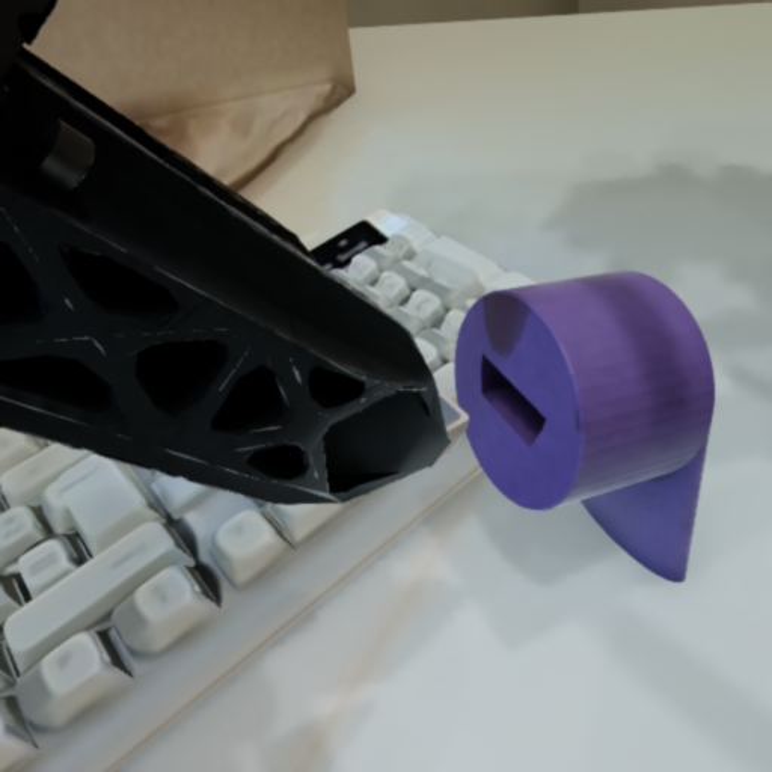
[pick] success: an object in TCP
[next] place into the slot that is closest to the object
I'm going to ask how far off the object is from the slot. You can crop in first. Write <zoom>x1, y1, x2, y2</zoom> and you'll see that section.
<zoom>310, 180, 700, 570</zoom>
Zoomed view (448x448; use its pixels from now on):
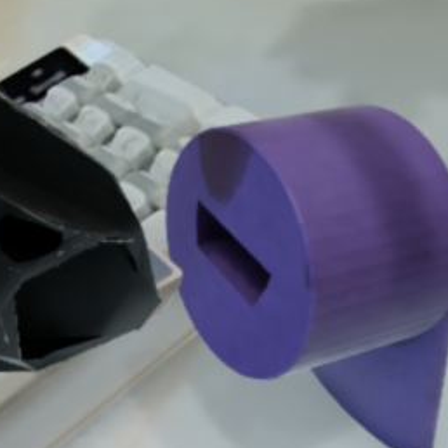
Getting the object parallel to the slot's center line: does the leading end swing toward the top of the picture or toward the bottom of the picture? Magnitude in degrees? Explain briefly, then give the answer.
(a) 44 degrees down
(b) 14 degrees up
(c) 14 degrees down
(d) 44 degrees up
Leading end at (140, 252)
10 mm back along its center line: (87, 279)
If it were straight, that would be at (82, 264)
The difference has a component of 15.7 px toward the bottom of the picture
At about 6.5 px/mm, that's 15.7 / 6.5 = 2.4 mm
Its rear end leans asin(2.4 / 10) = 14° that way, so its leading end points toward the top of the picture
=> c
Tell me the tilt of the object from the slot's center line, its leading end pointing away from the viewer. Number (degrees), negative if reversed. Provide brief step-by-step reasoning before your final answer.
If it were straight, the object would be seen about 65° from end-on
It's seen about 68° from end-on
Its rear end leans 68 - 65 = 3° away from the viewer, so its leading end points toward the viewer
=> -3
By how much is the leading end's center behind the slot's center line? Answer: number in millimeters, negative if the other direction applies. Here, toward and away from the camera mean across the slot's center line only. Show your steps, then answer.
Leading end at (140, 252), slot at (227, 255)
Gap along the axis ≈ 23.3 mm
Pushed straight in, it lands at (262, 225)
Its miss has a component of 41.1 px toward the viewer
Scale that way ≈ 3.1 px/mm
Offset = 41.1 / 3.1 = 13.3 mm
=> -13.3
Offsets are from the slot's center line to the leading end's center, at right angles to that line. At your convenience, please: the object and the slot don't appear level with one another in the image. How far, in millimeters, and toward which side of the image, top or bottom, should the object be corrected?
Toward the bottom, 3.9 mm
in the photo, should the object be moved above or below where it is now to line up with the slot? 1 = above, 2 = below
2
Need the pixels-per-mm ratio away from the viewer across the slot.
2.8
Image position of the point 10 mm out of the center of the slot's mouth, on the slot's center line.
(180, 266)
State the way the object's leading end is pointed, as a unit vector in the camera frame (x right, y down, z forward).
[0.84, -0.42, 0.33]
